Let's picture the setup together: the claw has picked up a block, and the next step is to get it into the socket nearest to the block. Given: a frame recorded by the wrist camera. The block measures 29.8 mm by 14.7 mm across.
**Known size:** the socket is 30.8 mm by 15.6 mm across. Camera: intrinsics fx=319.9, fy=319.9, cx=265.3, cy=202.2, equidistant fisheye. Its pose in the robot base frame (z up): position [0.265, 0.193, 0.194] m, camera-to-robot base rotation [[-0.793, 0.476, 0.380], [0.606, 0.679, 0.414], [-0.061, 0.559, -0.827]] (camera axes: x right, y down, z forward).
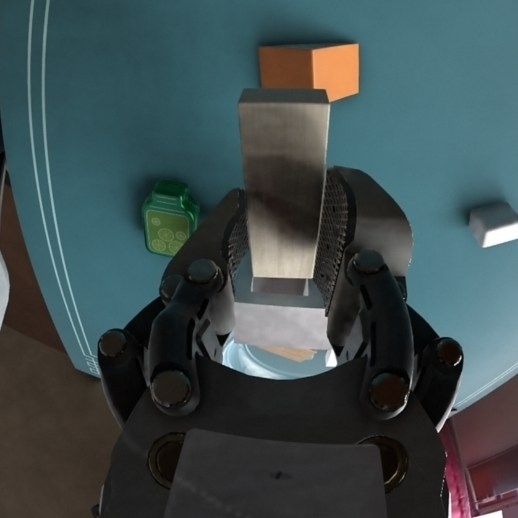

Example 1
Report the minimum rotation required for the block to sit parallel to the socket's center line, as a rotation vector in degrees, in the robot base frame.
[5, -4, -5]
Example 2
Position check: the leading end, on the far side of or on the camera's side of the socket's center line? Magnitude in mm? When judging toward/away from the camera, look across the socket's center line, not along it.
2 mm to the camera's side
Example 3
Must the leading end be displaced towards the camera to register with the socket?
No
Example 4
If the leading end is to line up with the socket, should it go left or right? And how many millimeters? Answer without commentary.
0 mm
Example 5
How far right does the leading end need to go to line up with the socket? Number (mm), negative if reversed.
0
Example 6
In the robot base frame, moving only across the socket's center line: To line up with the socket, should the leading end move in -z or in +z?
-z
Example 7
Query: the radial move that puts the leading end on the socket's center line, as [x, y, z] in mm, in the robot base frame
[0.2, -0.1, -1.7]
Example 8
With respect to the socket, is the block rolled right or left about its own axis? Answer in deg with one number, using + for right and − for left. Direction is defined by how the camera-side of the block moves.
-0.3
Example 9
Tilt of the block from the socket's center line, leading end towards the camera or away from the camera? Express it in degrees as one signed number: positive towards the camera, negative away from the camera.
-6.5
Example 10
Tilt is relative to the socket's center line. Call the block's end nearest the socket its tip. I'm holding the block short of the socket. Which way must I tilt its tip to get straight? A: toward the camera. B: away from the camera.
A
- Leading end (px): (283, 266)
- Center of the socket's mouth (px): (280, 283)
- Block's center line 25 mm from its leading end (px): (283, 232)
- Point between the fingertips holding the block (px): (283, 195)
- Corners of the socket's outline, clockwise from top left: (253, 270), (307, 274), (308, 295), (250, 291)
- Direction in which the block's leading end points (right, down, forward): [0.03, 0.76, 0.64]
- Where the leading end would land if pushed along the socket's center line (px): (280, 285)
